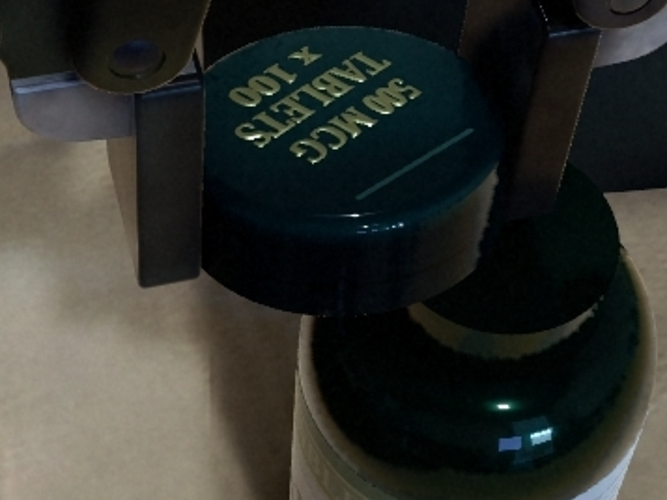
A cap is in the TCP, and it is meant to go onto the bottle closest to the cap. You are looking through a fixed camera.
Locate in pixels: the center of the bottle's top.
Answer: (502, 233)

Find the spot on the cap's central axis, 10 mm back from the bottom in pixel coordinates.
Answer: (341, 143)

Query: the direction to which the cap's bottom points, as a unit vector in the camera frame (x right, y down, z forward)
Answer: [-0.03, 0.77, 0.64]

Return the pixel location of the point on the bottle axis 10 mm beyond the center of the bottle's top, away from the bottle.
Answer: (512, 186)

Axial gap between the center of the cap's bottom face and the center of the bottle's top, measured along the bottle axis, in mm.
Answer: 6.6 mm

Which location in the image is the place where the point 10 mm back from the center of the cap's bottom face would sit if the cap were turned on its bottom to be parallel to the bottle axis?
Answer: (347, 157)

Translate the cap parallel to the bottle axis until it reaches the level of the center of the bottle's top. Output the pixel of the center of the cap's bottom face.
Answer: (340, 237)

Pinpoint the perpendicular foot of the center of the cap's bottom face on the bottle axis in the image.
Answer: (509, 202)

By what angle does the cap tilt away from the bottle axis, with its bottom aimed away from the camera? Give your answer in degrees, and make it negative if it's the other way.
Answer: -12

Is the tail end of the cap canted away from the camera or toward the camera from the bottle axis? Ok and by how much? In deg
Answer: 12° away

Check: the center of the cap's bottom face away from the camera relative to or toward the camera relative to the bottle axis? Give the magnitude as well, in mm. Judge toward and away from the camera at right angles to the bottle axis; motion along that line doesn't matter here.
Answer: 4.4 mm toward

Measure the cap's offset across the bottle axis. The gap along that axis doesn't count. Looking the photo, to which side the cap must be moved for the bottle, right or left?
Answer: Right

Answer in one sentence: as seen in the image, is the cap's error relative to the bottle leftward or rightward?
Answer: Its error is leftward.
